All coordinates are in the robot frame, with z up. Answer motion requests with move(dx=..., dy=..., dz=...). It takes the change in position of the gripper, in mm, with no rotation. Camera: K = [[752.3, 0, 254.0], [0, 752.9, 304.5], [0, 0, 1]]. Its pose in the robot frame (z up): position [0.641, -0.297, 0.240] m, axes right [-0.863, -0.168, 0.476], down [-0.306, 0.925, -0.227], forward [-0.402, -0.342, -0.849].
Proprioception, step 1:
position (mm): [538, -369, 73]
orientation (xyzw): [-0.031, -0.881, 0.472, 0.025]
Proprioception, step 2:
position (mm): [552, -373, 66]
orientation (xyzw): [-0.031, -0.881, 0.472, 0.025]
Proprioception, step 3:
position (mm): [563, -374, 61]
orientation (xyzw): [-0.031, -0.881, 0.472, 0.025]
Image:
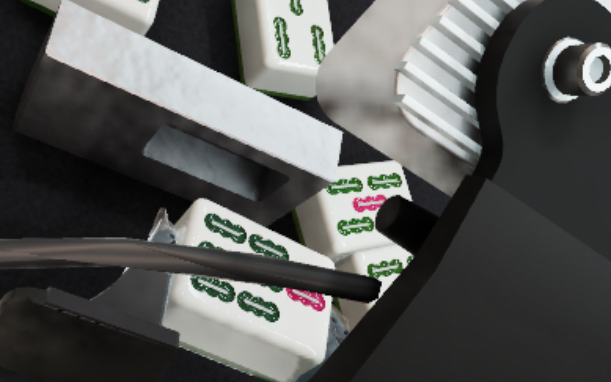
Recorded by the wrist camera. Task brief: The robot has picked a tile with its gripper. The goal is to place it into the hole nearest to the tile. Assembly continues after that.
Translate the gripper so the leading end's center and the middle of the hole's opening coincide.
move(dx=5, dy=-37, dz=-30)
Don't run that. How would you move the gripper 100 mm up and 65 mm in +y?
move(dx=0, dy=65, dz=100)
